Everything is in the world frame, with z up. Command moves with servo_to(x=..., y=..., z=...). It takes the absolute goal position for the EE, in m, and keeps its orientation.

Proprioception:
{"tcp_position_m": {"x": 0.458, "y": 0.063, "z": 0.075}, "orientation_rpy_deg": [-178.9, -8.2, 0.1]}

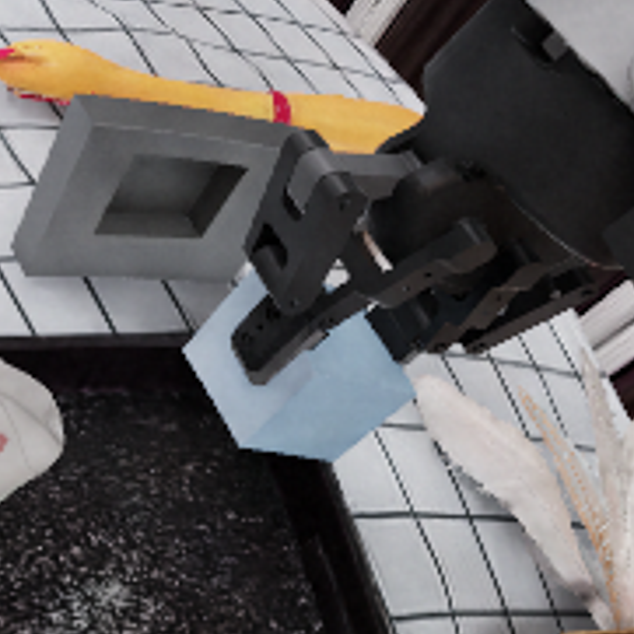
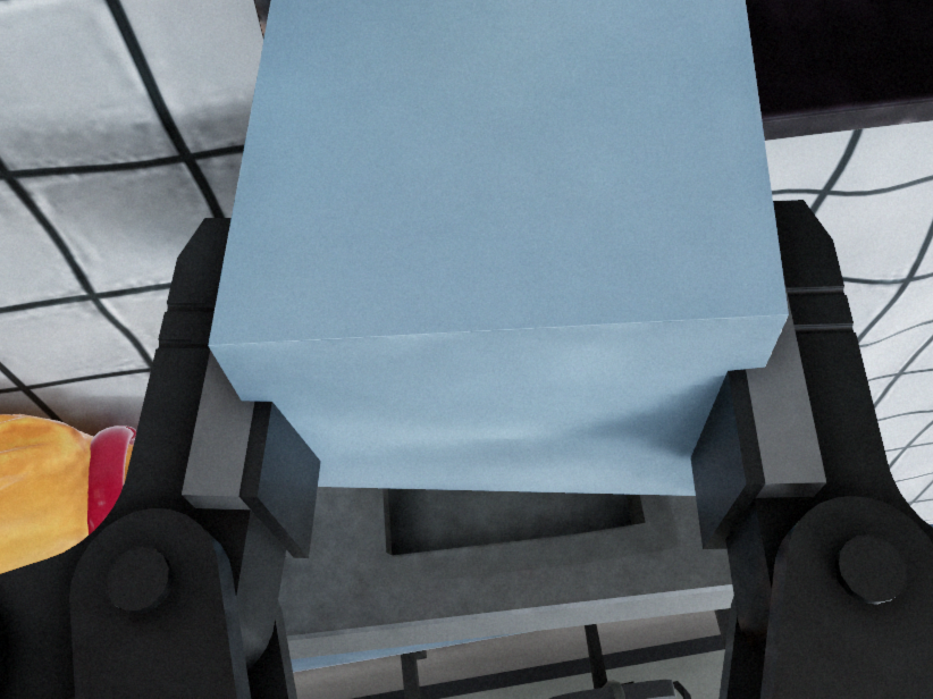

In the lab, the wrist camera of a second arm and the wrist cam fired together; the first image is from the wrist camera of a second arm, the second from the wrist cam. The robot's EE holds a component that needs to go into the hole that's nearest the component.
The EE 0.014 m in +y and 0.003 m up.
servo_to(x=0.458, y=0.077, z=0.078)
